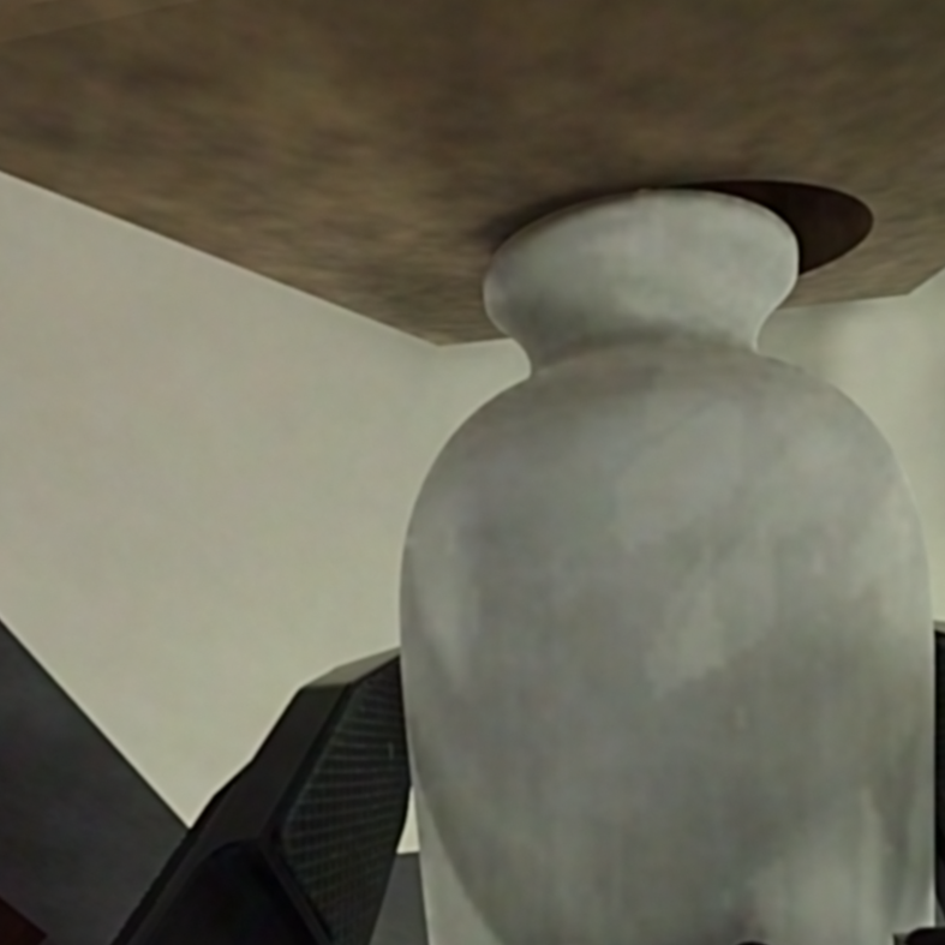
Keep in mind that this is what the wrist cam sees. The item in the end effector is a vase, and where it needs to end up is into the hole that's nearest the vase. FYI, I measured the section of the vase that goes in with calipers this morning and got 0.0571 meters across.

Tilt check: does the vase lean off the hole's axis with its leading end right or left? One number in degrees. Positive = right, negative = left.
-1

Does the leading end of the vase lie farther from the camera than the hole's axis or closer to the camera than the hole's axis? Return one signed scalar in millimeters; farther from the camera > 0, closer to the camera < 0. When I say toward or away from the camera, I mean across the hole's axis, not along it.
-12

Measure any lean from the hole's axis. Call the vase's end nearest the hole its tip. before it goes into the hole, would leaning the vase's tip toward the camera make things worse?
no

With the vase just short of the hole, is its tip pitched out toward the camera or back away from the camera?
Back away from the camera
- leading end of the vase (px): [637, 287]
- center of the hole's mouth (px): [674, 260]
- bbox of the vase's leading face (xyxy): [482, 189, 797, 346]
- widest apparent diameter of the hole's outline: 386 px
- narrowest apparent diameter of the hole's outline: 117 px
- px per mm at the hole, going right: 6.1
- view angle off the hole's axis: 75°
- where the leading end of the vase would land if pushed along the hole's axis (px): [635, 239]
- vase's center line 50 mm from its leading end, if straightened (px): [654, 608]
